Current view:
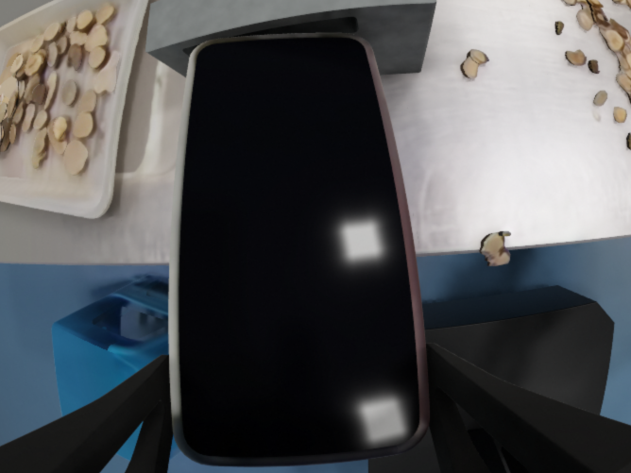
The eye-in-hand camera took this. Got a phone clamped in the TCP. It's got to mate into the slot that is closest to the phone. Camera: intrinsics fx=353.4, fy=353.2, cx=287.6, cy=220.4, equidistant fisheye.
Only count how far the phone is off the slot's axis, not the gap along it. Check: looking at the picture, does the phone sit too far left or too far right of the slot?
Too far right
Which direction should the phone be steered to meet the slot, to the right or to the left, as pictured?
It should be steered to the left.
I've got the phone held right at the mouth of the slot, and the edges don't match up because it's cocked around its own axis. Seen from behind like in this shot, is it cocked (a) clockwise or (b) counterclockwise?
a
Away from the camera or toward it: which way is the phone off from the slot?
toward
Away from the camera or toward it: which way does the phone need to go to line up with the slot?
away
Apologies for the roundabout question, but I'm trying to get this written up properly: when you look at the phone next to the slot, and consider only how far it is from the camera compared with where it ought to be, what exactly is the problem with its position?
It's too close to the camera
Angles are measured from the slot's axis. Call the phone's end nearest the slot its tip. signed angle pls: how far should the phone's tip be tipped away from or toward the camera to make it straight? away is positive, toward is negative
-19°
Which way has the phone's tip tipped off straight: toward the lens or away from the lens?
Away from the lens, by 19°.
